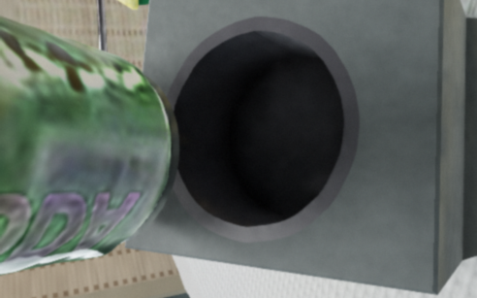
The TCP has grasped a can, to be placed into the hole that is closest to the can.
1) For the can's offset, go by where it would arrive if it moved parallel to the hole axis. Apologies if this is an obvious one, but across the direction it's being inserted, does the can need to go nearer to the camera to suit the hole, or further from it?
nearer

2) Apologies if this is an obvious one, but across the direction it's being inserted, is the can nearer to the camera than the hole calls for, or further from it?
further

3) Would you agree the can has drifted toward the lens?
No

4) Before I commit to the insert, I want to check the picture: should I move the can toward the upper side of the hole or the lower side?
Move it toward the upper side in the picture.
